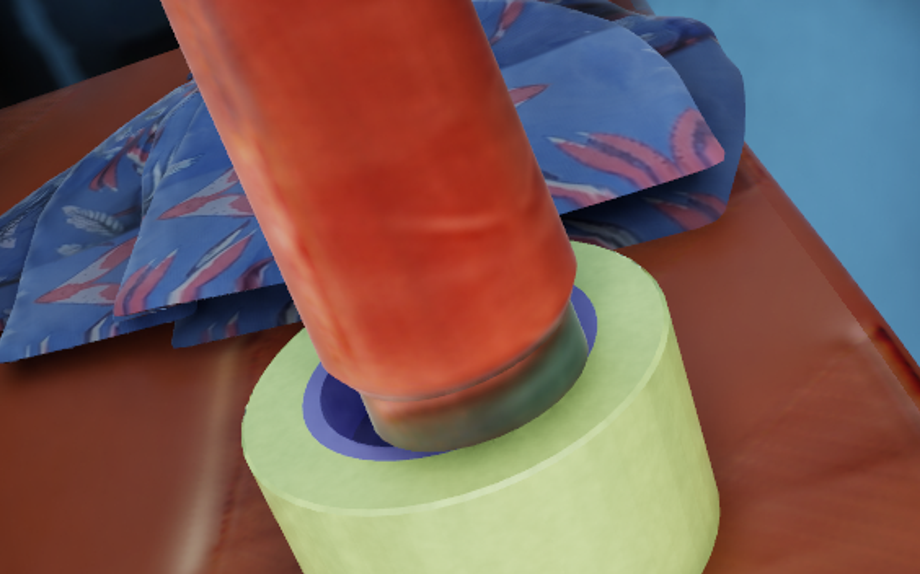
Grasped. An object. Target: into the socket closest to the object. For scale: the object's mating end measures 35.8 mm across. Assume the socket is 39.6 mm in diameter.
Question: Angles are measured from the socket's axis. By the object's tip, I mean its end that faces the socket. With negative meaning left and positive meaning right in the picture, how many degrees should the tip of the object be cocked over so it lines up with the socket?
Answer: -2°
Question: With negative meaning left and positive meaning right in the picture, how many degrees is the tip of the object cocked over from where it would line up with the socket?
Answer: 2°
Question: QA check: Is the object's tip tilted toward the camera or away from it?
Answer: The tip is tilted 3° toward the camera.
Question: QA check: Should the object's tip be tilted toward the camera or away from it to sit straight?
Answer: The tip should be tilted 3° away from the camera.
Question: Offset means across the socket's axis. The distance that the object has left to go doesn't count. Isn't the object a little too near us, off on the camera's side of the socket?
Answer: Yes
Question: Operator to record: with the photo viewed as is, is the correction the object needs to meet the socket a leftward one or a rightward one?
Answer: Leftward
